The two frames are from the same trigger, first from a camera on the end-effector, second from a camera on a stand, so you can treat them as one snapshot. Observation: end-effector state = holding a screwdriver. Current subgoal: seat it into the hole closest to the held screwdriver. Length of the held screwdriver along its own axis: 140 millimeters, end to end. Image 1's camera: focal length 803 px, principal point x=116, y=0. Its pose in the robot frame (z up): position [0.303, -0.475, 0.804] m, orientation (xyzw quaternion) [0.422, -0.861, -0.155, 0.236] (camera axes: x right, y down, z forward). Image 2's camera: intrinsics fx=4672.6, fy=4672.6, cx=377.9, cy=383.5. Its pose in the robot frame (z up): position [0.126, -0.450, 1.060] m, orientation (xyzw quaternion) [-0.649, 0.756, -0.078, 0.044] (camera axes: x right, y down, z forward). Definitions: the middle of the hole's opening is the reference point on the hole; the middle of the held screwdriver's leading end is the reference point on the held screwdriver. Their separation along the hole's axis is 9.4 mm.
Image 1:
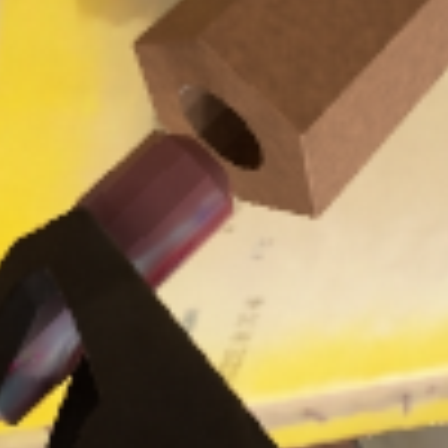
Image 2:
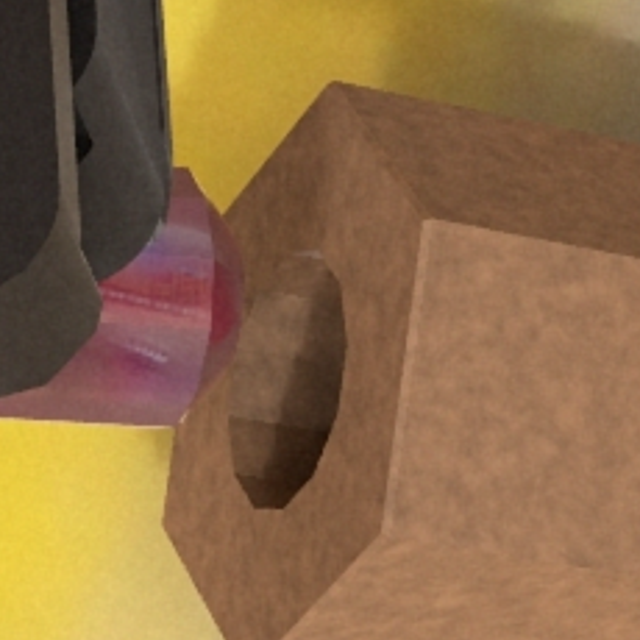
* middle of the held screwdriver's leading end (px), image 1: x=207, y=159
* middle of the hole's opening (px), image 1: x=219, y=128
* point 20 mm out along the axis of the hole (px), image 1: x=149, y=198
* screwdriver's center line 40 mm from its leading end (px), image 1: x=39, y=318
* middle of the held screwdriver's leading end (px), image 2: x=220, y=302
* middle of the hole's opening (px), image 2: x=286, y=380
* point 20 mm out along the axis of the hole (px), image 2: x=58, y=340
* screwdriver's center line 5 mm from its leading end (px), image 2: x=159, y=298
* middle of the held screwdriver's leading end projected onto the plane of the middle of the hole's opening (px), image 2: x=326, y=321
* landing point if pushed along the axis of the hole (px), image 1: x=240, y=126
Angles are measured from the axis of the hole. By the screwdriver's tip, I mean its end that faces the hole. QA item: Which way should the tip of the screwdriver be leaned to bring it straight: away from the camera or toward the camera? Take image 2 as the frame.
The tip should be leaned 5.5° away from the camera.
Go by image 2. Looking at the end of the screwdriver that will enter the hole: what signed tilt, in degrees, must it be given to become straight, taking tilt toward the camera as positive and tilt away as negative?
-5.5°
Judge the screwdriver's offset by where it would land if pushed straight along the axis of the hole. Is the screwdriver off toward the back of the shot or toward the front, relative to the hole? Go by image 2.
Toward the front
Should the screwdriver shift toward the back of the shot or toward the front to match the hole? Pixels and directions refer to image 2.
Toward the back
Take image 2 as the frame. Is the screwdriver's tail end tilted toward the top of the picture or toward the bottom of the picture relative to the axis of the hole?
down
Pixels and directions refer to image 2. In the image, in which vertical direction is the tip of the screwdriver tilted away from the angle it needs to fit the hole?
Up
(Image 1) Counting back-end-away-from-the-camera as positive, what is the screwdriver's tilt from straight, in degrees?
7.9 degrees
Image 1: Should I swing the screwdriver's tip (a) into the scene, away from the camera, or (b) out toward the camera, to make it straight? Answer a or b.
a
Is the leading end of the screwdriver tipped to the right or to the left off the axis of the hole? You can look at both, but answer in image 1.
right
